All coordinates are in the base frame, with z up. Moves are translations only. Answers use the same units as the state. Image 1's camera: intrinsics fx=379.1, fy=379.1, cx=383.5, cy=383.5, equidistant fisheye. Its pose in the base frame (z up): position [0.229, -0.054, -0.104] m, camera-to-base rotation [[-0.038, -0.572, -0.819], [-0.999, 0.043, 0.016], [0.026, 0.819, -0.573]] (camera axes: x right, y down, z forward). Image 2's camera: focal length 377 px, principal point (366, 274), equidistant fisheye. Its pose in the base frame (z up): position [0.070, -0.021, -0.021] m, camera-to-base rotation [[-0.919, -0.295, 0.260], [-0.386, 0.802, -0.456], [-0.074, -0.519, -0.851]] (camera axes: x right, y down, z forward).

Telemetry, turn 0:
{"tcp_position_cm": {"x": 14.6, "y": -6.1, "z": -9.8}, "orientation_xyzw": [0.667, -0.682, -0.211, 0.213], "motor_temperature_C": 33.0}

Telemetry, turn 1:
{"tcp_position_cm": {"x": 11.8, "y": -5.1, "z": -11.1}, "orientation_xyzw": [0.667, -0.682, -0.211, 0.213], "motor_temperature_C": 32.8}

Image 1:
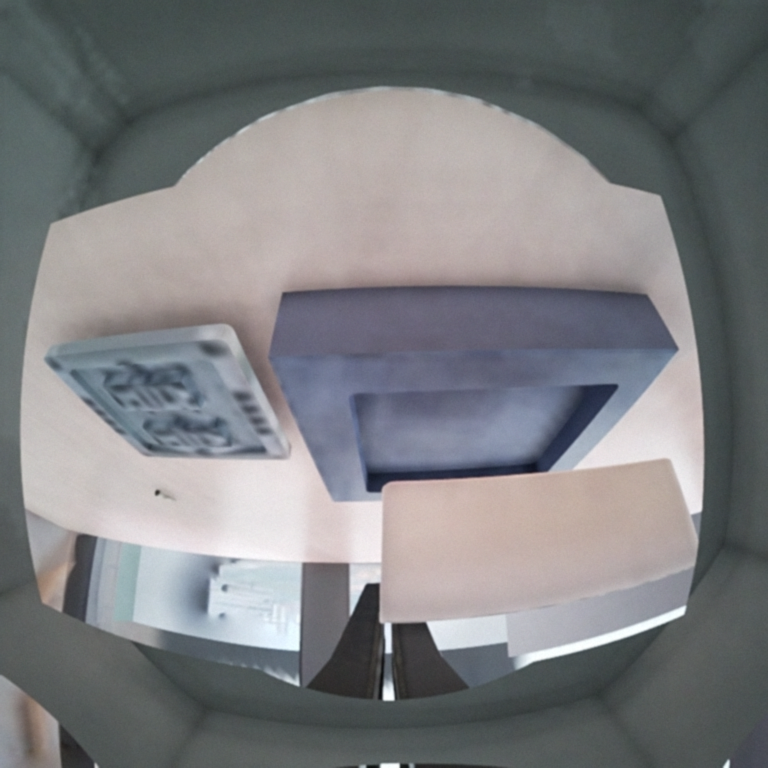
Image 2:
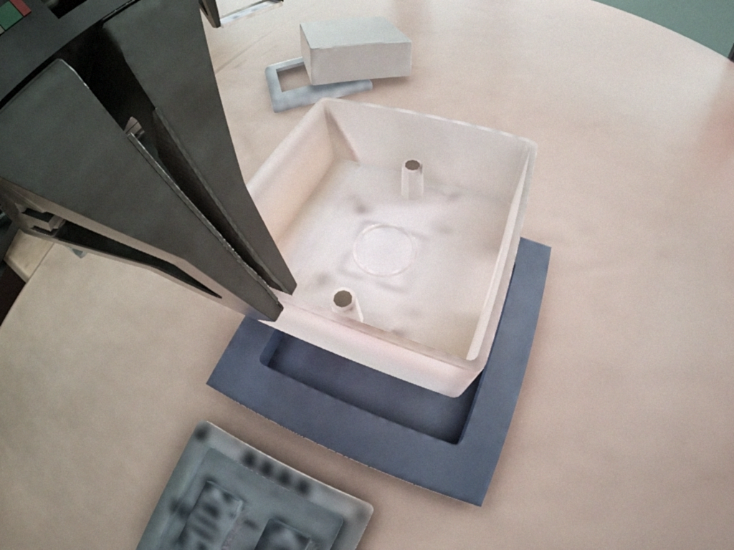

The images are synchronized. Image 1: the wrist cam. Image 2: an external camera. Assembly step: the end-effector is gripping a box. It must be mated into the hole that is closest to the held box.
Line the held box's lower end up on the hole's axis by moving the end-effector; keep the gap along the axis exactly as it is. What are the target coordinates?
{"x": 11.1, "y": -4.3, "z": -11.1}
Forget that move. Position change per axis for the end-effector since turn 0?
{"x": -2.8, "y": 1.0, "z": -1.3}
